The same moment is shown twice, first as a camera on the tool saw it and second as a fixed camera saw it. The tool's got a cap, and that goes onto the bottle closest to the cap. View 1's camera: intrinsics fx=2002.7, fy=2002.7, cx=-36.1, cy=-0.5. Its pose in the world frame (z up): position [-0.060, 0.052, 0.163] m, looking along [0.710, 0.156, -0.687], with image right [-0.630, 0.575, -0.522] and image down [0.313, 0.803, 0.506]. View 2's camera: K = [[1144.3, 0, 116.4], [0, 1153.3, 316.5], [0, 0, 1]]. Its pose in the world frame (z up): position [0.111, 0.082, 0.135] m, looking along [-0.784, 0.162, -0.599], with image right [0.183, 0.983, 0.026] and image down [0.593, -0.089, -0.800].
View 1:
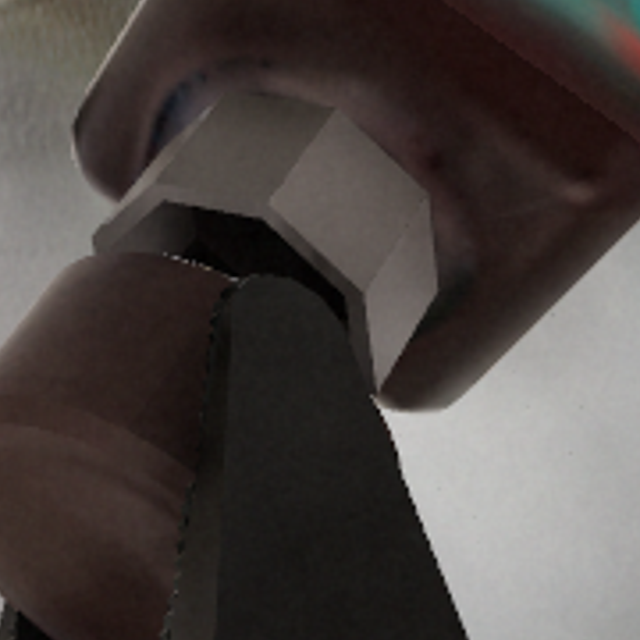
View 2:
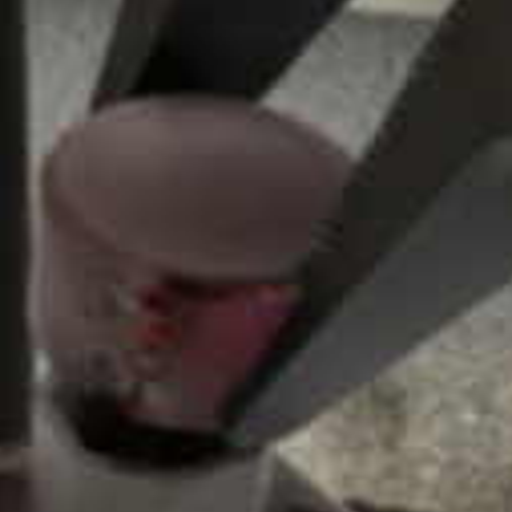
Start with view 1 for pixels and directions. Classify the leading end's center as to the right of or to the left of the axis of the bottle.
Right
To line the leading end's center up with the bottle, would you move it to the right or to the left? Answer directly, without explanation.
Left
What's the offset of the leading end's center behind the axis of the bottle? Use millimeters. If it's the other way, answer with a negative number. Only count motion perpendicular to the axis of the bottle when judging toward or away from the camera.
0.2
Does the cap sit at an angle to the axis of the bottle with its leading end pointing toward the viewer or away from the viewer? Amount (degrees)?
6 degrees toward
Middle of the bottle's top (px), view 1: (231, 312)
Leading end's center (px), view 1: (216, 400)
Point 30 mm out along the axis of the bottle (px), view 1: (15, 619)
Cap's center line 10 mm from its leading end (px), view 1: (145, 508)
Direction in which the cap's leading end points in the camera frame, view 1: [0.54, -0.58, 0.62]
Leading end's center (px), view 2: (185, 320)
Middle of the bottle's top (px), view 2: (157, 393)
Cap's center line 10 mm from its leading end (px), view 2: (202, 227)
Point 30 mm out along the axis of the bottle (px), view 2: (176, 82)
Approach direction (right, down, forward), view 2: [-0.03, 0.80, 0.60]
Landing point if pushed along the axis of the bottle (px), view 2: (180, 383)
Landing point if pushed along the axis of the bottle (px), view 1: (260, 335)
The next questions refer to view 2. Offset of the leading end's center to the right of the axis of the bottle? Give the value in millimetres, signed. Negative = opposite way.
2.0
